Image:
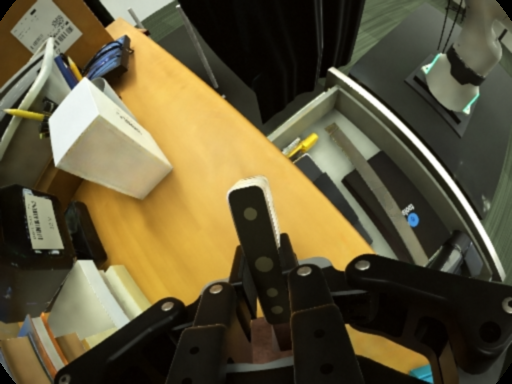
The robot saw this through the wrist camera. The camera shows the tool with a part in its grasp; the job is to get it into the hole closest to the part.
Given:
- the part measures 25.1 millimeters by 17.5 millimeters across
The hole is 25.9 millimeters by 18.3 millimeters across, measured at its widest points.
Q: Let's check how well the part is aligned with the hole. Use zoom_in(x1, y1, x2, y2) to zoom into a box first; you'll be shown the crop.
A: zoom_in(100, 154, 330, 384)
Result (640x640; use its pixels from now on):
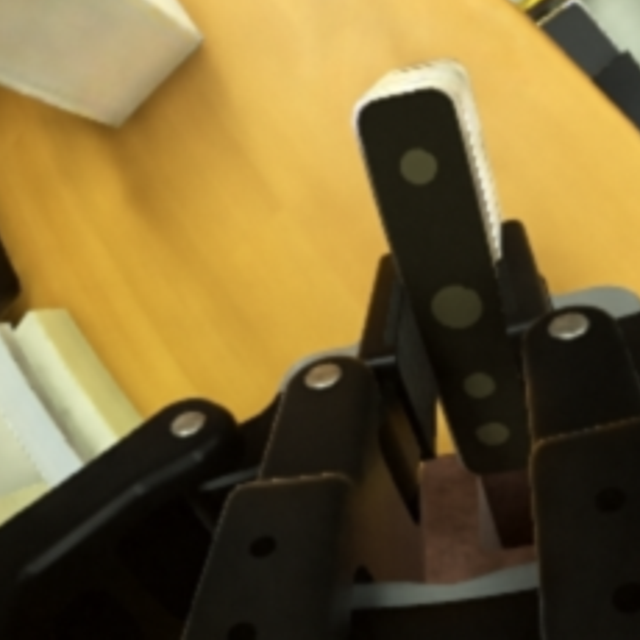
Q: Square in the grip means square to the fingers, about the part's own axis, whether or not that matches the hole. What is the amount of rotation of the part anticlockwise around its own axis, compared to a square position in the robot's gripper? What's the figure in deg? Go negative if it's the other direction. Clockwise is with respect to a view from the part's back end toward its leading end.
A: -5
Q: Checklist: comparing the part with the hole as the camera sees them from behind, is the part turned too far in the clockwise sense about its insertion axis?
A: Yes
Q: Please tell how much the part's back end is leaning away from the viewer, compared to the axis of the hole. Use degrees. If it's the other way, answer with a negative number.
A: 0
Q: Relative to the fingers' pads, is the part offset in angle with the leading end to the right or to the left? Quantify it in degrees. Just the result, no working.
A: 1° left
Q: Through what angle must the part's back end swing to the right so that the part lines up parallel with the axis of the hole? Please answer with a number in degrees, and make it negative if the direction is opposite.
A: 1
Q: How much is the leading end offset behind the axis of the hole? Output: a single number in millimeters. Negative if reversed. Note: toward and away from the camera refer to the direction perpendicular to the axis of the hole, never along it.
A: 8
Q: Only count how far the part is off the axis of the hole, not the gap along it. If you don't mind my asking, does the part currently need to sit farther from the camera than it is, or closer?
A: closer
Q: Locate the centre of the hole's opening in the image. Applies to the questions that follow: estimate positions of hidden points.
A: (519, 502)
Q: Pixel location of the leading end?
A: (505, 435)
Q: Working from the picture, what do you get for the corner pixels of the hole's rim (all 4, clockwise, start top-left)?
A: (476, 469), (552, 455), (568, 538), (480, 553)
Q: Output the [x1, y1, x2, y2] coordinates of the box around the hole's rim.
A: [476, 455, 568, 553]
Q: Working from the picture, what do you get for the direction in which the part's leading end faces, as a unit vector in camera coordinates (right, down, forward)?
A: [0.24, 0.95, 0.19]
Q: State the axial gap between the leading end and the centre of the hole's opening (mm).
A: 14
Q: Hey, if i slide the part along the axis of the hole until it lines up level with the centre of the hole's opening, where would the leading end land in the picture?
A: (516, 476)
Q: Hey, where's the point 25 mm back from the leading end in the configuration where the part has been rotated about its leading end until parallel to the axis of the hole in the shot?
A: (482, 348)
